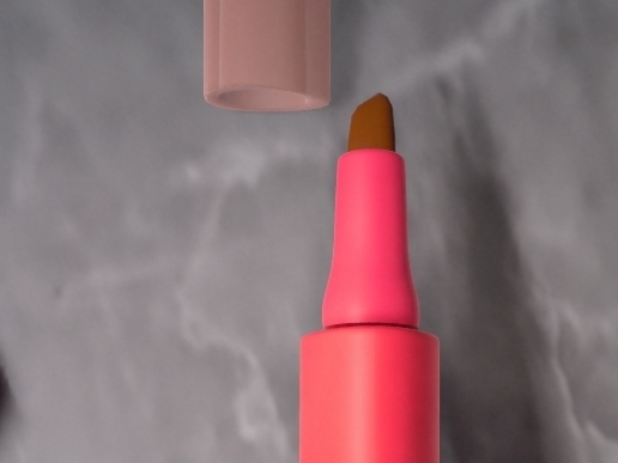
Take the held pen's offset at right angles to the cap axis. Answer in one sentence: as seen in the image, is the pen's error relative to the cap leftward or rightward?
Its error is rightward.
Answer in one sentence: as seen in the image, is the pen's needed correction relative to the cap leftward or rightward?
Its needed correction is leftward.
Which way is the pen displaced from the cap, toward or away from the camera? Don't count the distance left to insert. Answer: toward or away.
toward
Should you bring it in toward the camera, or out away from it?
Out away from it
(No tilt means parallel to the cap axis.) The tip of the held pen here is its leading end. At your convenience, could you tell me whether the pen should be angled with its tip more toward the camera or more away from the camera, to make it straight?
Toward
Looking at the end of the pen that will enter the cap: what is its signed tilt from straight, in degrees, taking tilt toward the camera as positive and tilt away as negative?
-10°
